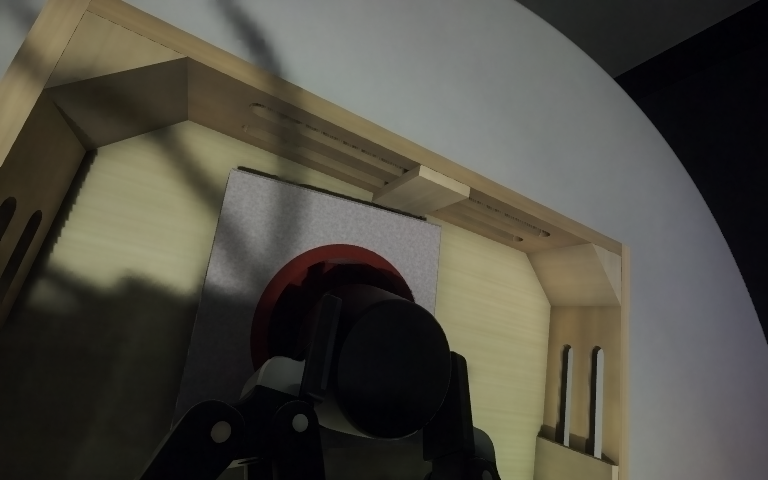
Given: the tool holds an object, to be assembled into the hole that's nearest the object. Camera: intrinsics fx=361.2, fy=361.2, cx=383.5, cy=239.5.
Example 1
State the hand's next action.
Move the object 7.9 mm up in the image and 7.6 mm towards the camera. Then slide it straight in.
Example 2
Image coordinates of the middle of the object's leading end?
(356, 354)
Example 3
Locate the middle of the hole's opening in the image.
(344, 332)
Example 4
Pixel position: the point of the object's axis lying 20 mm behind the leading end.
(376, 360)
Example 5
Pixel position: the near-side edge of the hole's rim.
(271, 313)
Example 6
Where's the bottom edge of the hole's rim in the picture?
(324, 411)
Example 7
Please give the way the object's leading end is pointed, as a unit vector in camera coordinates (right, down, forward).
[-0.45, 0.15, 0.88]
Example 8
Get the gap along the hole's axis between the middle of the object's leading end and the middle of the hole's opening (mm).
1.8
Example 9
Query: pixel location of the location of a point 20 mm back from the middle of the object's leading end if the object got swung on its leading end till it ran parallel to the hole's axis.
(377, 360)
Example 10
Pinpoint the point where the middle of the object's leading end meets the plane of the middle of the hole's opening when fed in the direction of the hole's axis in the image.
(355, 353)
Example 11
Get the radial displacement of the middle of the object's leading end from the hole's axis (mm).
11.0
